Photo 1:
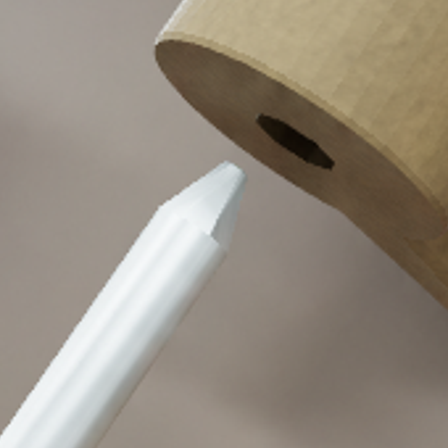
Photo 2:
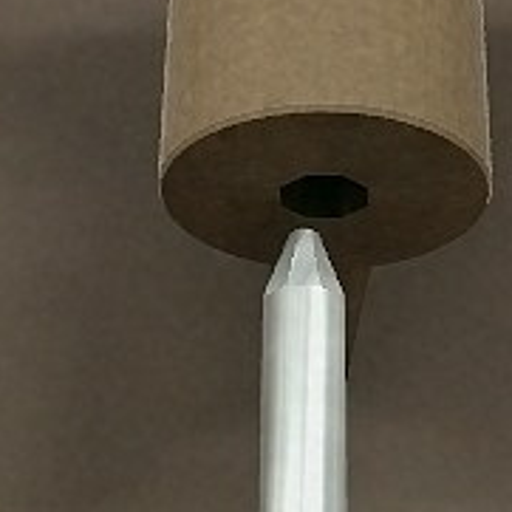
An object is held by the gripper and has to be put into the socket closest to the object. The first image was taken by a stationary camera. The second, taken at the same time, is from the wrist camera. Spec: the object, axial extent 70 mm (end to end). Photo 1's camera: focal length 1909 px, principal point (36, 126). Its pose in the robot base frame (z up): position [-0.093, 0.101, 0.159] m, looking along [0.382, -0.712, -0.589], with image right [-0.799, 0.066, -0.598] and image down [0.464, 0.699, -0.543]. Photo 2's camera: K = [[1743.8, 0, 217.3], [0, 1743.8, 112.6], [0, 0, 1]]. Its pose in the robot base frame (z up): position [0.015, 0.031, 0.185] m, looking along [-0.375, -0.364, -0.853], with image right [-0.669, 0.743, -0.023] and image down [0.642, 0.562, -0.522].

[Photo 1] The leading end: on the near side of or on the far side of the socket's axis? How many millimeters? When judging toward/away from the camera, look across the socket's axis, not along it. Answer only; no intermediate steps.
0 mm
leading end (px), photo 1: (237, 168)
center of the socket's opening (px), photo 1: (294, 142)
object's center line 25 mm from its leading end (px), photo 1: (75, 404)
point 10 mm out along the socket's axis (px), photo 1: (231, 234)
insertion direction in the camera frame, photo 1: [0.57, -0.81, 0.16]
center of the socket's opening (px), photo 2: (324, 196)
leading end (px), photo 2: (304, 232)
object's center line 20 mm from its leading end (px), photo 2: (303, 446)
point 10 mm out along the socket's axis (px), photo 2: (323, 296)
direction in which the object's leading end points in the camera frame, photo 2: [0.03, -0.85, 0.53]
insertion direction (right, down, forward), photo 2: [0.04, -0.85, 0.52]
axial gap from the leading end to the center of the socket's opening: 5 mm
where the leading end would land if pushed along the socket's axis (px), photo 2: (304, 184)
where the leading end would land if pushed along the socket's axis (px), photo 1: (267, 123)

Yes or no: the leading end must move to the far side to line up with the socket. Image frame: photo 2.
yes

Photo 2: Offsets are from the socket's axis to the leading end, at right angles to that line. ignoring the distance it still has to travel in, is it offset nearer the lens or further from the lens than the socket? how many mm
nearer the lens, 2 mm
